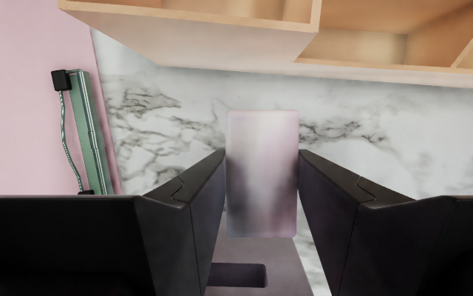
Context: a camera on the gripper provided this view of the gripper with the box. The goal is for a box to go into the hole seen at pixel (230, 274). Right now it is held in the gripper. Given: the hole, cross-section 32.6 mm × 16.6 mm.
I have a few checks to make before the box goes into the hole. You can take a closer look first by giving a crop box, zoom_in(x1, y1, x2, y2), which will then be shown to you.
zoom_in(120, 36, 380, 296)
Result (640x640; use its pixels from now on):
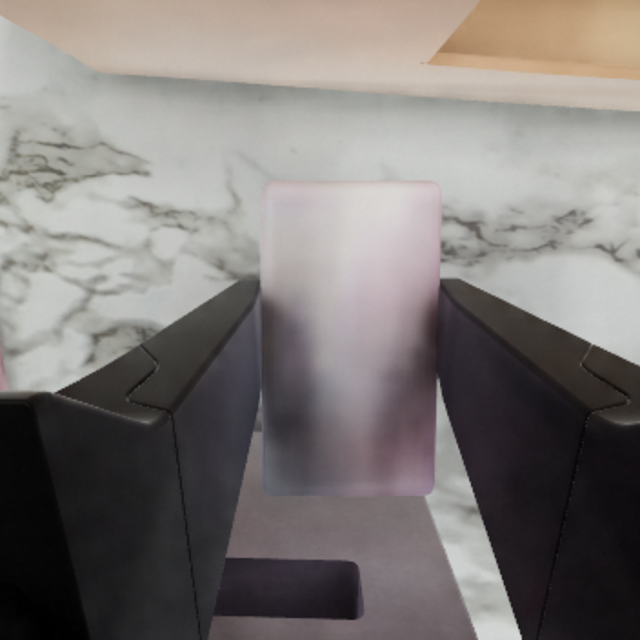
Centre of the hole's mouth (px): (271, 585)
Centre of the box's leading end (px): (345, 482)
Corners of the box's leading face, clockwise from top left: (264, 467), (419, 466), (436, 499), (262, 500)
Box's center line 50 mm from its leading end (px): (347, 205)
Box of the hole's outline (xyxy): [172, 556, 365, 620]
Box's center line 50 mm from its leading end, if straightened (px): (350, 205)
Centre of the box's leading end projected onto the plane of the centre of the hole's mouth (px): (343, 575)
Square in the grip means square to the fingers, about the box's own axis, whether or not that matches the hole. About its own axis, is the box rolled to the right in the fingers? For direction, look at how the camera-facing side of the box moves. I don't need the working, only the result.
Yes
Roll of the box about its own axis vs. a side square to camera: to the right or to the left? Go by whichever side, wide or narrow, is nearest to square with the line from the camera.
Right
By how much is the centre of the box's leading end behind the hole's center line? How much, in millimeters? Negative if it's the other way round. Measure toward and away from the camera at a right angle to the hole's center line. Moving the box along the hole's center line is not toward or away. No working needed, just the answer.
+3.6
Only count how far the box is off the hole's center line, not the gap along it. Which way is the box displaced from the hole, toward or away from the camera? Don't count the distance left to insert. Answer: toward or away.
away
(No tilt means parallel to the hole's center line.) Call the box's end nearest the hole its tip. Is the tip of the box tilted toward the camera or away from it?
toward
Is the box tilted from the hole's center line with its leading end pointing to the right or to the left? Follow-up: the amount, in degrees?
0°
